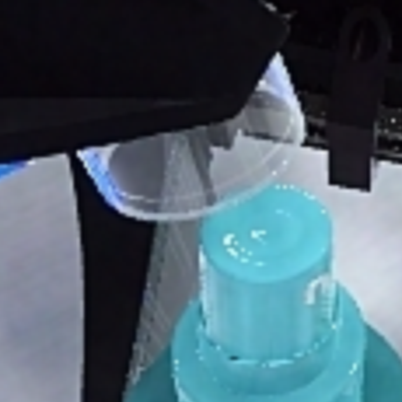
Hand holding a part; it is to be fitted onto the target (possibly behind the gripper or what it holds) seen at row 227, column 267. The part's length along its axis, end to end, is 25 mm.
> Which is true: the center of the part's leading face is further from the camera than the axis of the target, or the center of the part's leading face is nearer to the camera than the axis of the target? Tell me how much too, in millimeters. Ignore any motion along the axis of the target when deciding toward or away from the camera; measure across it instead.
further, 2.9 mm
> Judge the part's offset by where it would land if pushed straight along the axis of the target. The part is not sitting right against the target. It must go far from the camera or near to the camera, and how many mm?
Near to the camera, by 2.9 mm.
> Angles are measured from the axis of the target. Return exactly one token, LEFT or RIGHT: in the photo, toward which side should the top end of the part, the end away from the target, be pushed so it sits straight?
RIGHT
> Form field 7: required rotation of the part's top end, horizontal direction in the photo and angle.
Right, 14.0°
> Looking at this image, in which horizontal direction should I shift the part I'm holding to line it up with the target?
To the right.
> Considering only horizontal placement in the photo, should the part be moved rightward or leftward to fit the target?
It should be moved rightward.
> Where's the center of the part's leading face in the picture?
[204, 146]
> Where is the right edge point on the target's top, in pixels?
[333, 219]
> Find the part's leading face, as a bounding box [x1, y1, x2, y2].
[99, 85, 304, 221]
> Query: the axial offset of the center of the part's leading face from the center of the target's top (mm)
10.4 mm
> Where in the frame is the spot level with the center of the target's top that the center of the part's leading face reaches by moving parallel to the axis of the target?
[213, 213]
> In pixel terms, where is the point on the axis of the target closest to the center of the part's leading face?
[264, 161]
